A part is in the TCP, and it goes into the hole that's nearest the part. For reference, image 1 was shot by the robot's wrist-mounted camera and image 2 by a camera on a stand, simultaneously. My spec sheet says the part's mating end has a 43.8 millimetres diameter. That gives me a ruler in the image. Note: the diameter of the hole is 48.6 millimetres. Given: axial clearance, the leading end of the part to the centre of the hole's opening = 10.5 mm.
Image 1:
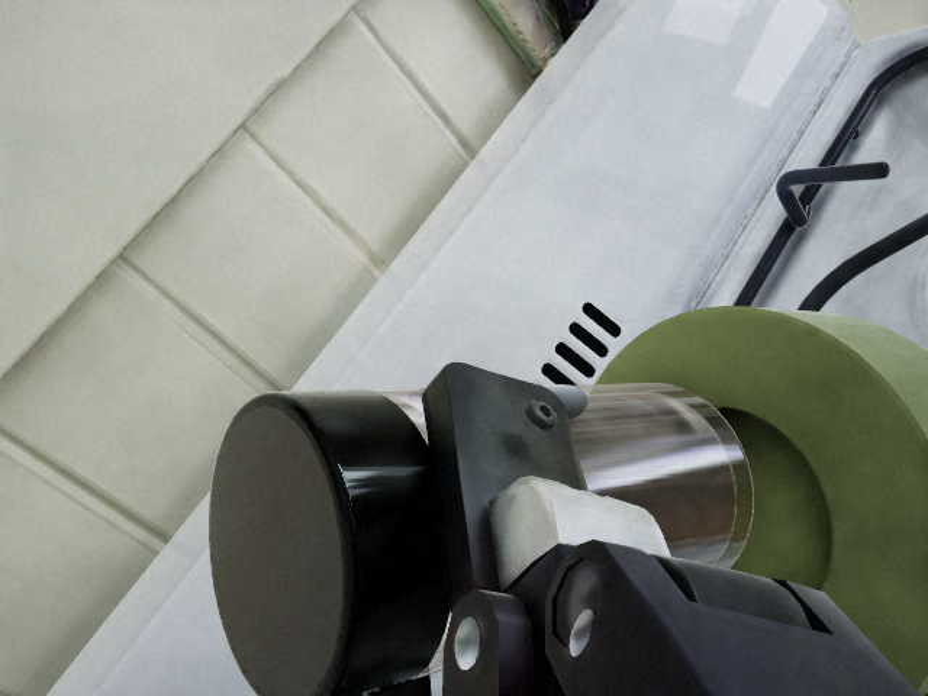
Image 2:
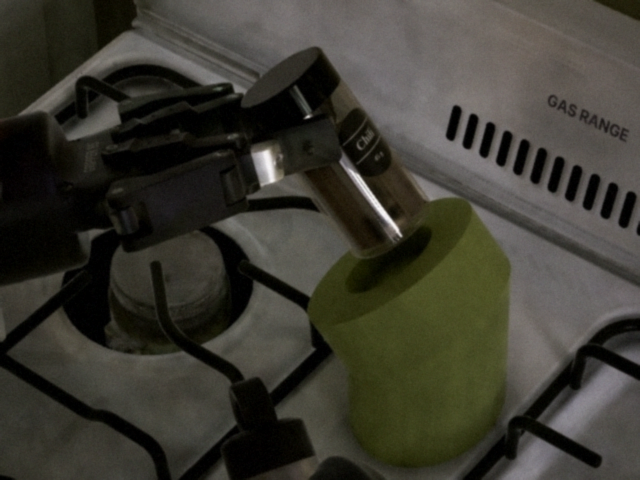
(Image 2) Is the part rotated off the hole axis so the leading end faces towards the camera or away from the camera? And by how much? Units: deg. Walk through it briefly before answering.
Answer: If it were straight, the part would be seen about 71° from end-on
It's seen about 70° from end-on
Its back end leans 71 - 70 = 1° towards the camera, so its leading end points away from the camera
Answer: away, 1°
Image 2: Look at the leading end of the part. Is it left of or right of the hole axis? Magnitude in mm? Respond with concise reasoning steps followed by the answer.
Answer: Leading end at (393, 230), hole at (387, 259)
Gap along the axis ≈ 10.5 mm
Pushed straight in, it lands at (405, 247)
Its miss has a component of 21.2 px right
Scale that way ≈ 2.15 px/mm
Offset = 21.2 / 2.15 = 9.9 mm
Answer: right, 9.9 mm
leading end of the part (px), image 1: (665, 485)
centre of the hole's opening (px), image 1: (720, 519)
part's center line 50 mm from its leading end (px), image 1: (488, 514)
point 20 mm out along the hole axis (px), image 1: (662, 532)
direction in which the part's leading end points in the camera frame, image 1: [0.77, 0.01, 0.64]
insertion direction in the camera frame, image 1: [0.78, 0.01, 0.63]
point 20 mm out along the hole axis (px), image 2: (364, 226)
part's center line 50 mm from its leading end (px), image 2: (332, 147)
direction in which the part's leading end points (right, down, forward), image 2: [0.57, 0.76, 0.32]
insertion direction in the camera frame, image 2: [0.56, 0.76, 0.32]
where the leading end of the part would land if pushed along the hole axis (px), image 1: (694, 480)
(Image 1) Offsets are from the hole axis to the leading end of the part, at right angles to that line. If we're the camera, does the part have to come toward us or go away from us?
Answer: toward us
